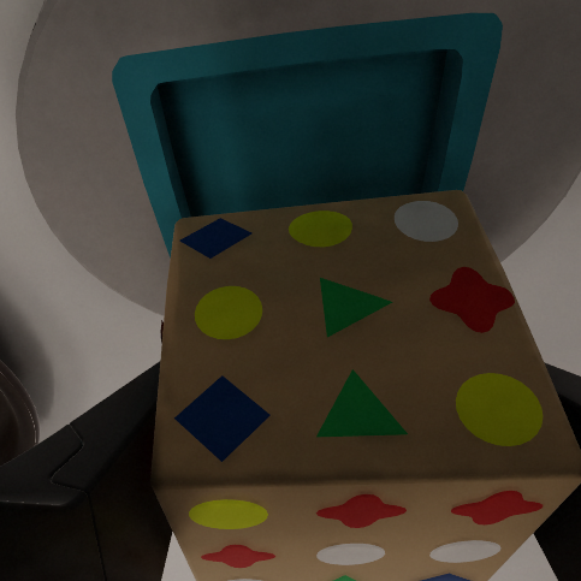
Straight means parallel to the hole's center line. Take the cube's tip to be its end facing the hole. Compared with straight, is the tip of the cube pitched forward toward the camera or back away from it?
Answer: The tip is pitched back away from the camera.
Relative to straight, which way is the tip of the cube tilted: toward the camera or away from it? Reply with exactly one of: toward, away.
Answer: away
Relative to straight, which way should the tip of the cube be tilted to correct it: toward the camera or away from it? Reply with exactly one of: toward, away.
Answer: toward
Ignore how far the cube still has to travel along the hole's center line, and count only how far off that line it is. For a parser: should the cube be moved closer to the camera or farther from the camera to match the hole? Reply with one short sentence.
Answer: It should be moved closer to the camera.
